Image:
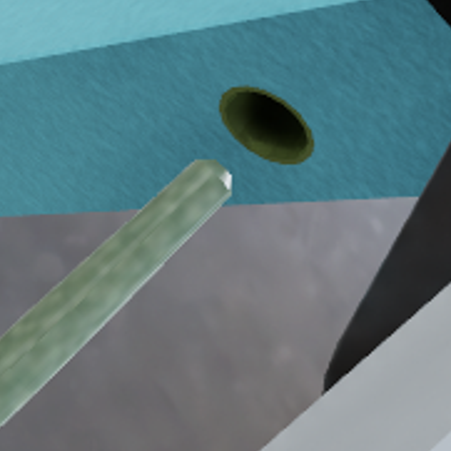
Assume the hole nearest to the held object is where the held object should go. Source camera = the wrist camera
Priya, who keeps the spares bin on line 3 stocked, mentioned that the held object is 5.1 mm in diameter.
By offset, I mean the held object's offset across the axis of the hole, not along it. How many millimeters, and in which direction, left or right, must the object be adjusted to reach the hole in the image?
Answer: 0.7 mm, right
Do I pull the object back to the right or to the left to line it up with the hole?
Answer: right
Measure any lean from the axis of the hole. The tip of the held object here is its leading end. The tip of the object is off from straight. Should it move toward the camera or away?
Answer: away
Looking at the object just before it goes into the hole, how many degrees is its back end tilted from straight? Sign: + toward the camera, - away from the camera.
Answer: -24.9°
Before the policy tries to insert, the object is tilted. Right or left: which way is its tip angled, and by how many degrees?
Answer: Right, 8.5 degrees
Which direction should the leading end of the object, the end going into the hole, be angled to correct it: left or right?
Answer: left
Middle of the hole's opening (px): [265, 125]
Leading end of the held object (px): [222, 168]
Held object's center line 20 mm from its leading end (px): [45, 338]
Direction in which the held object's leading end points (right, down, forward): [0.72, -0.70, -0.02]
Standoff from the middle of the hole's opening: 5.5 mm
